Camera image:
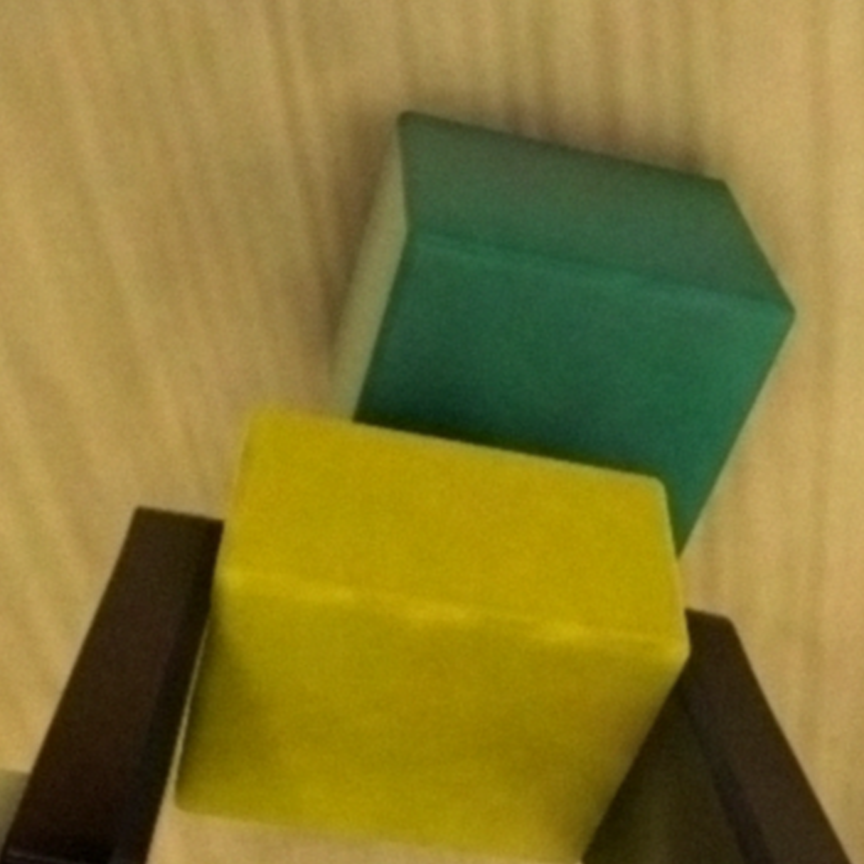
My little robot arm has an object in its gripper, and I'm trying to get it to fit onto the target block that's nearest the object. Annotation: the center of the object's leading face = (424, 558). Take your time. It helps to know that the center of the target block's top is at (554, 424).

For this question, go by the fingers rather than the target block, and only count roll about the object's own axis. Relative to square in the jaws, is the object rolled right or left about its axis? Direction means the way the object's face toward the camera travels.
left
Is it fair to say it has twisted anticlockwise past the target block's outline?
Yes
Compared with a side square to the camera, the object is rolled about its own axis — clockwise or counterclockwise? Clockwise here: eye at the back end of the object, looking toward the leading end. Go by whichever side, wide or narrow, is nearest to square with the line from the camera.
clockwise
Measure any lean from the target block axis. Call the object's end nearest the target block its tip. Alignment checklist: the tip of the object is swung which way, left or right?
right
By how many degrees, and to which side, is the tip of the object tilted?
6° to the right
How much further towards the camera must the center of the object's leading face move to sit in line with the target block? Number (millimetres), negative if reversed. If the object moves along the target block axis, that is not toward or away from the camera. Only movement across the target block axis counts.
3.4
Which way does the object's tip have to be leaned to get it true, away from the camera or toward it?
Away
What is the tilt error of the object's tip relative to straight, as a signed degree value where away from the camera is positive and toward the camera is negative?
-3°
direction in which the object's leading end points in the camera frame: [0.01, -0.57, 0.82]
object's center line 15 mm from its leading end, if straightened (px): (435, 707)
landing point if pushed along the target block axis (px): (418, 475)
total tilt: 7 degrees
